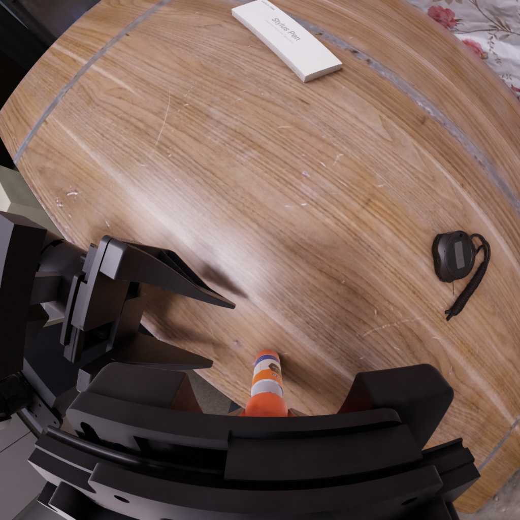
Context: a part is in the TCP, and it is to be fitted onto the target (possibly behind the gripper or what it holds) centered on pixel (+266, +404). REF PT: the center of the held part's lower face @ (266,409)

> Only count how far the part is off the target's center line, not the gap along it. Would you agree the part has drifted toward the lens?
Yes
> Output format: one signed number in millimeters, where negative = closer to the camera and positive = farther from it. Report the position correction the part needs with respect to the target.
11
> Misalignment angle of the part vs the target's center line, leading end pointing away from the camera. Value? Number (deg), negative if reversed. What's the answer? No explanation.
1
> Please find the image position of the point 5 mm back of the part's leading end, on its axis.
(266,413)
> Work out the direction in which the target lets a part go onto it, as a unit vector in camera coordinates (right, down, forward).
[0.03, 0.01, 1.00]
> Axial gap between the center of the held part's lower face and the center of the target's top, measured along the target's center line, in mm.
24 mm
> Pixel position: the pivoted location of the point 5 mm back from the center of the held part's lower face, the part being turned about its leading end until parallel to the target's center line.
(266,413)
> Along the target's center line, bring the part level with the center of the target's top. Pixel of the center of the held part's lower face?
(266,392)
